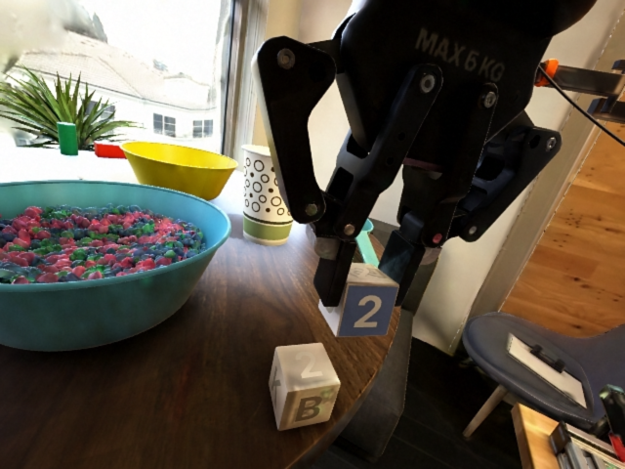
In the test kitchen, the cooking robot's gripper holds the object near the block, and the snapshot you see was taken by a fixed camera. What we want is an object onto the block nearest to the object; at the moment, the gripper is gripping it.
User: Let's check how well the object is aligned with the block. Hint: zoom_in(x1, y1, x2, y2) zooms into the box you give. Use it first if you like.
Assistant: zoom_in(230, 210, 470, 450)
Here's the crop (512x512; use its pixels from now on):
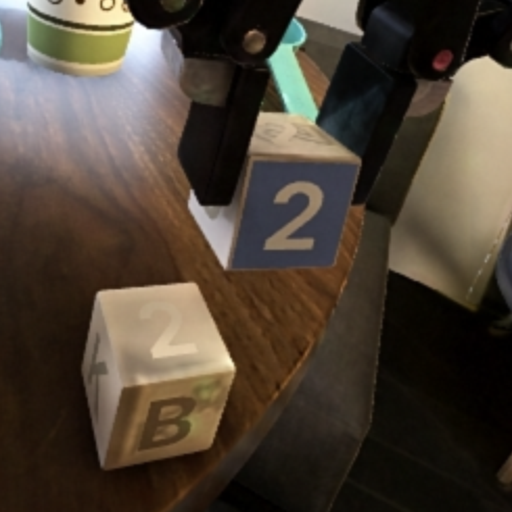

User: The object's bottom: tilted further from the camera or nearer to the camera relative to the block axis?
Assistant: Nearer

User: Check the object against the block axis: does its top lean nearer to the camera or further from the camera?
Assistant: Further

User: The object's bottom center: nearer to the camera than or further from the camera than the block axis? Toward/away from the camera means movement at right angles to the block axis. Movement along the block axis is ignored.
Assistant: Further

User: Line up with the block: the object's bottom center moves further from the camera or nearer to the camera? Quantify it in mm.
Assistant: 14.7 mm nearer

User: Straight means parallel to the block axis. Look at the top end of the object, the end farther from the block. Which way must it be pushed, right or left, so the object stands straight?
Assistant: Right

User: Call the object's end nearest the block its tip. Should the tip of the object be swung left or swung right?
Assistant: It should be swung left.

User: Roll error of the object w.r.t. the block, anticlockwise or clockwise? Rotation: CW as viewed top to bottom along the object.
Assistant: Clockwise

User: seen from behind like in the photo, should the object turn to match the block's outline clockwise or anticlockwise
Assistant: anticlockwise
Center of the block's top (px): (163, 327)
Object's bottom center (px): (256, 236)
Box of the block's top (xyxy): [95, 280, 238, 388]
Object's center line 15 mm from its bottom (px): (268, 184)
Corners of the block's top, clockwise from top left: (95, 289), (196, 280), (238, 369), (121, 388)
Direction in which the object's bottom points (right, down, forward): [-0.16, 0.96, 0.23]
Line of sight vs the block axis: 44 degrees
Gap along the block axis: 24.8 mm
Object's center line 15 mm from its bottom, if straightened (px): (271, 188)
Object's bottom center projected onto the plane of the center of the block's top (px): (234, 308)
